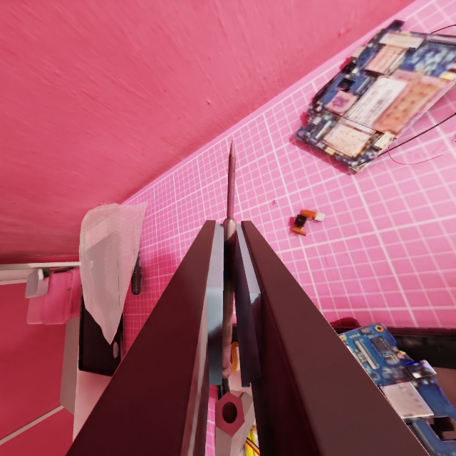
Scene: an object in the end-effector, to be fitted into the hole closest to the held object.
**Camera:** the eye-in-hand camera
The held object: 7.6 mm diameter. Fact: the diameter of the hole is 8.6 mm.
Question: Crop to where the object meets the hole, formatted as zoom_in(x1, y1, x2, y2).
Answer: zoom_in(170, 310, 290, 430)
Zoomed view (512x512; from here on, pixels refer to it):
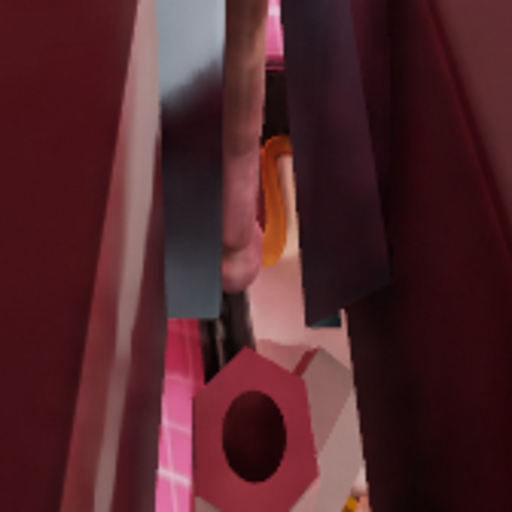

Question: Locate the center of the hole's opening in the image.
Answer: (254, 434)

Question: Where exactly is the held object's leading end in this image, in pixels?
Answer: (231, 259)

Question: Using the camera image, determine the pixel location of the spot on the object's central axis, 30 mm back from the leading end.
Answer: (238, 75)

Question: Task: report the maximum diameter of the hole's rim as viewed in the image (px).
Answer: 93 px

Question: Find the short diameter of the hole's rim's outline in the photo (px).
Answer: 64 px

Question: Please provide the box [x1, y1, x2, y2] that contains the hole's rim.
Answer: [221, 390, 286, 483]

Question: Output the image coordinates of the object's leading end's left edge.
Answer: (200, 255)

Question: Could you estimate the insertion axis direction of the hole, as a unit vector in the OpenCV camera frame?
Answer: [-0.04, 0.93, 0.37]

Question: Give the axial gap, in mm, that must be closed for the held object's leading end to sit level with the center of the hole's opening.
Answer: 28.9 mm

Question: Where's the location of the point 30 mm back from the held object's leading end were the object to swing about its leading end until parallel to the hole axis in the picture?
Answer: (240, 94)

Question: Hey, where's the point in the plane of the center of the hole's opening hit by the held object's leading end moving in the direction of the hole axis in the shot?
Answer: (224, 381)

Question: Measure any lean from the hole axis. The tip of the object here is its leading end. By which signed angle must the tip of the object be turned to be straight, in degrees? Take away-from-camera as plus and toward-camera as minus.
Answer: +4°

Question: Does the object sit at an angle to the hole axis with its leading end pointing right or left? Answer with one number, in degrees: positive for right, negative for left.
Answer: 1

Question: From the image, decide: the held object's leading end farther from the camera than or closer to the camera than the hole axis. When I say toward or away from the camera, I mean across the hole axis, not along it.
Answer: farther

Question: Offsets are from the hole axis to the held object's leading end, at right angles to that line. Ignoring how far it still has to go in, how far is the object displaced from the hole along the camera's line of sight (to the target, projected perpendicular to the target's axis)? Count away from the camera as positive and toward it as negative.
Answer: +4.7 mm

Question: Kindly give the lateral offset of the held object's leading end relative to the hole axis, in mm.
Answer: 6.5 mm
